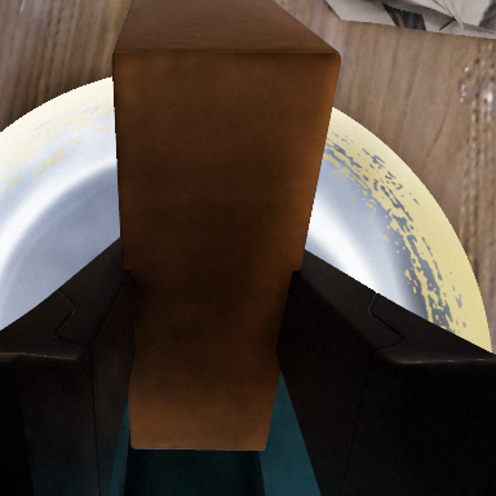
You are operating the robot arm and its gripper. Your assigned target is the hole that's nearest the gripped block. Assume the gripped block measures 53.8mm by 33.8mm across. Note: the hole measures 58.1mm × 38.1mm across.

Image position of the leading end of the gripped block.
(192, 363)
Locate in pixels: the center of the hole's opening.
(189, 408)
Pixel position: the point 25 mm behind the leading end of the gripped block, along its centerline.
(195, 302)
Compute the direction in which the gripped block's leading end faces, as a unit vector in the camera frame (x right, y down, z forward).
[0.00, 0.86, 0.50]
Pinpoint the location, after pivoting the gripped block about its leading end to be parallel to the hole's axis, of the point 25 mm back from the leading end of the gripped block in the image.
(196, 301)
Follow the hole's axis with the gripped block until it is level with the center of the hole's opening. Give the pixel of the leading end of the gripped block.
(190, 393)
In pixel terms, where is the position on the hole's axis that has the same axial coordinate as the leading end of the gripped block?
(191, 378)
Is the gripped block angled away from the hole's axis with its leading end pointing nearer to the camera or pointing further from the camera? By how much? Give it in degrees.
0 degrees
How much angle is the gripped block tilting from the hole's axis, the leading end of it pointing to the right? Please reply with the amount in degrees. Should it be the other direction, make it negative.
0
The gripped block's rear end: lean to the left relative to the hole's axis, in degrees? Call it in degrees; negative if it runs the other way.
0
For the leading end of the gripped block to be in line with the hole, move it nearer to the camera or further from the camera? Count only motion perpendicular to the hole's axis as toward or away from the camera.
nearer
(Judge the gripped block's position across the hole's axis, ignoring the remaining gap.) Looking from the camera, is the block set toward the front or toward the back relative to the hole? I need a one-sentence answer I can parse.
It is set toward the back.
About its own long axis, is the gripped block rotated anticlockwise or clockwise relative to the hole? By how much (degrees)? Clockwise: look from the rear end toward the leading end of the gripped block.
1 degree anticlockwise
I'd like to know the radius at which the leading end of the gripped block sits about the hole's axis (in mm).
5.3
